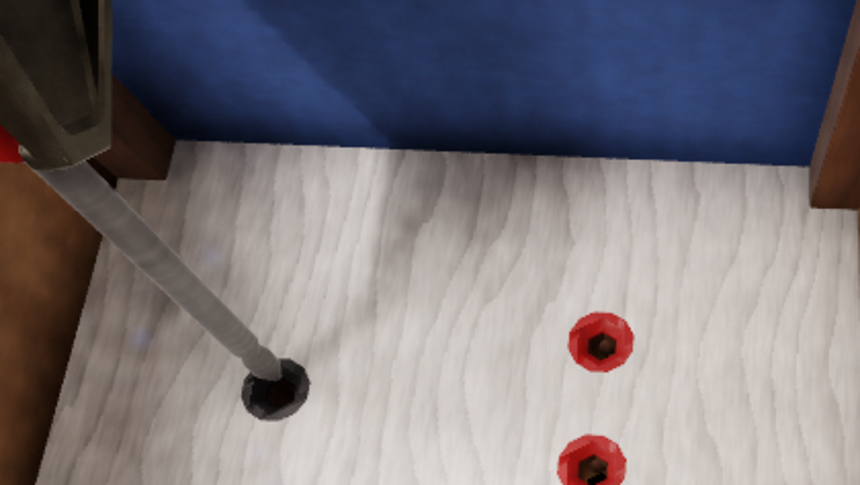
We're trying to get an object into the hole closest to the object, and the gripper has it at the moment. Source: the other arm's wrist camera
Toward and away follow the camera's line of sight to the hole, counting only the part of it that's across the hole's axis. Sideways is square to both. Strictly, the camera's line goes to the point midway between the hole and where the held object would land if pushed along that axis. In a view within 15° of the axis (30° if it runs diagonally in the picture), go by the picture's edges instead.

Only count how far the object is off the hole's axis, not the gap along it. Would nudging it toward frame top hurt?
Yes

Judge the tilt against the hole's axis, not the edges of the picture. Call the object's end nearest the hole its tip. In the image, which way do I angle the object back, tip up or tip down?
Tip up

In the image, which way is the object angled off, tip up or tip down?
Tip down
